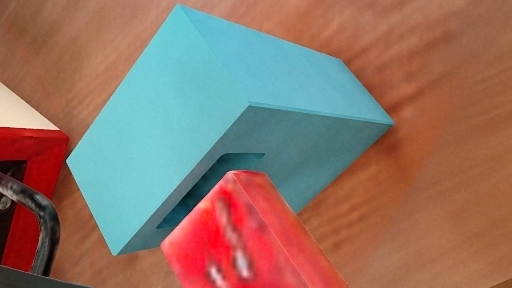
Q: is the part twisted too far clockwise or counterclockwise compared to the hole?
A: clockwise

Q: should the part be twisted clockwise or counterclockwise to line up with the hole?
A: counterclockwise

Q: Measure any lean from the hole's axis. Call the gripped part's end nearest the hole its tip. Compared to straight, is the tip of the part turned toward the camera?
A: No

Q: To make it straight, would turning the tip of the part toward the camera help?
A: Yes

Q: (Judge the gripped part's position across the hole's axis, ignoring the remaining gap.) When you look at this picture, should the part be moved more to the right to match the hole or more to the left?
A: right
